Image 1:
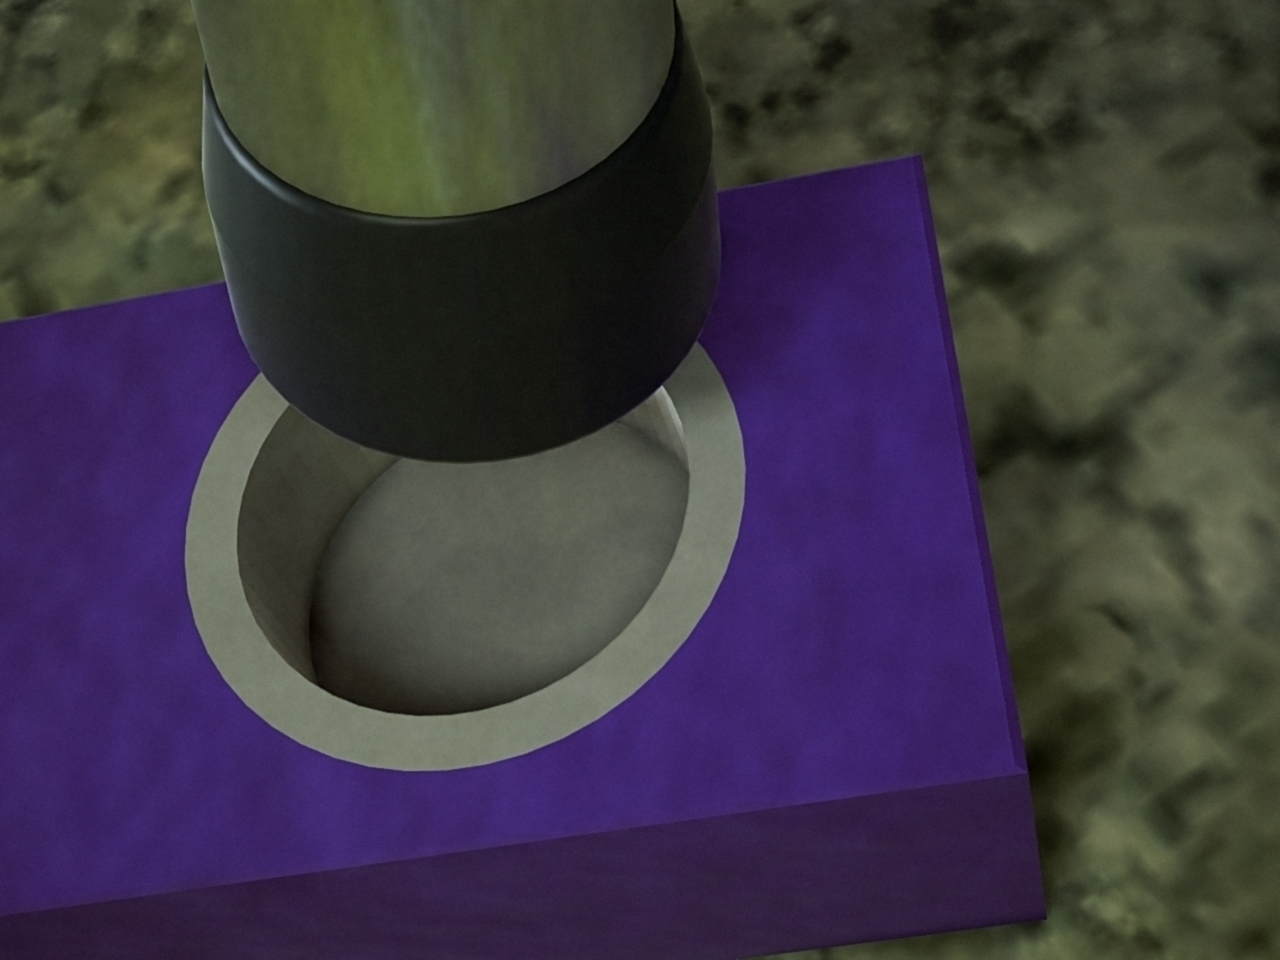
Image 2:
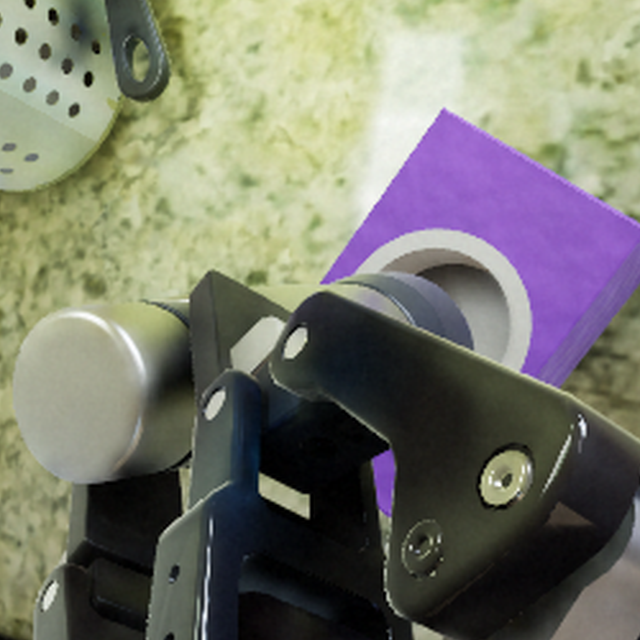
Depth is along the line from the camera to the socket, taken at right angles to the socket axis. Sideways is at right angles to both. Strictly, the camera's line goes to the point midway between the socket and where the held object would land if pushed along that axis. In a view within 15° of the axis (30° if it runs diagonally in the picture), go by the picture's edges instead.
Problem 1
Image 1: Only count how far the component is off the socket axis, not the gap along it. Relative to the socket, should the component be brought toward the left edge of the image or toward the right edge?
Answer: It should be brought toward the left edge.
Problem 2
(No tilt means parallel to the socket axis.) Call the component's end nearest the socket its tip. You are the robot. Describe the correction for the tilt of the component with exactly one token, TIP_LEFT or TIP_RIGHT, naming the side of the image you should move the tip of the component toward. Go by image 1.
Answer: TIP_RIGHT
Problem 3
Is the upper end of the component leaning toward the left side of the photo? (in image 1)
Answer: No
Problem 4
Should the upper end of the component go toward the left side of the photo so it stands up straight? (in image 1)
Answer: Yes
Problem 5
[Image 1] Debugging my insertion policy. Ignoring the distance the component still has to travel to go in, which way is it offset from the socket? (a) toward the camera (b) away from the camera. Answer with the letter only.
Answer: b
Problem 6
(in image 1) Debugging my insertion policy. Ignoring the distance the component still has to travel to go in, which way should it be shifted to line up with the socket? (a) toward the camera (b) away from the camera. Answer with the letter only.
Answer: a
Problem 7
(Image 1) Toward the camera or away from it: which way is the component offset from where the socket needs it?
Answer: Away
